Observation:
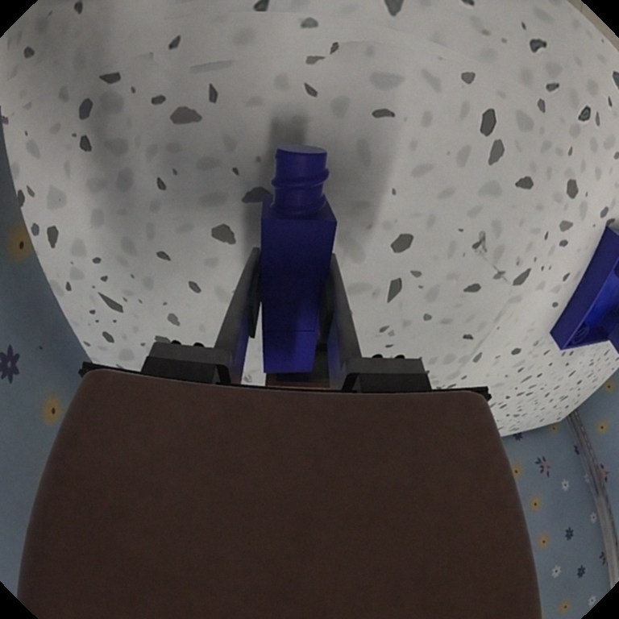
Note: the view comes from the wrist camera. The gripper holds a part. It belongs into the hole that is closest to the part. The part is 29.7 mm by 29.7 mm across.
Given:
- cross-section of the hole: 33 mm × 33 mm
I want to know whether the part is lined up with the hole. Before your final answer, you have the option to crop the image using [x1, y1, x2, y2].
[190, 200, 420, 430]
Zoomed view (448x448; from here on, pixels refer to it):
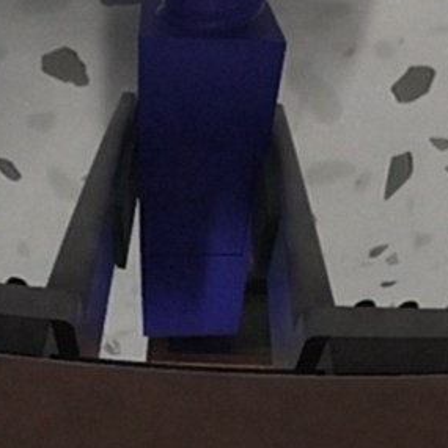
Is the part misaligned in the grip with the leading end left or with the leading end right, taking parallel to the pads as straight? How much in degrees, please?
0°
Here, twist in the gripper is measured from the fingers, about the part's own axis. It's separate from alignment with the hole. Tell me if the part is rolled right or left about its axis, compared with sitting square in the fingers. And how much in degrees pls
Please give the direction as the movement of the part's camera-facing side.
right, 6°
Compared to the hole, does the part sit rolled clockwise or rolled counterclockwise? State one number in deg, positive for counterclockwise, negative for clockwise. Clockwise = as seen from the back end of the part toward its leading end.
5
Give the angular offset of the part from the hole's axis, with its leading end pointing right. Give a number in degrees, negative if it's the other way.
0
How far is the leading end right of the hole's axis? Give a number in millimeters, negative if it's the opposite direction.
-14.4
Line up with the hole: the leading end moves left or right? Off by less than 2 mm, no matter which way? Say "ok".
right
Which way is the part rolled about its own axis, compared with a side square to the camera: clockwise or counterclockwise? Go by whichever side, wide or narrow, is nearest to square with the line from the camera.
counterclockwise
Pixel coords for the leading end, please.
(187, 299)
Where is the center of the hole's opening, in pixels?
(229, 305)
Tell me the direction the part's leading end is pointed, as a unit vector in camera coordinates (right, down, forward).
[-0.10, 0.74, 0.67]
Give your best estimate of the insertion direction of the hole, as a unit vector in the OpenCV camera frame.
[-0.09, 0.74, 0.67]
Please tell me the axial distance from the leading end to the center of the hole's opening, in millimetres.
1.9 mm
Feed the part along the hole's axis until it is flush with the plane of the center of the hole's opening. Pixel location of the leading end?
(187, 303)
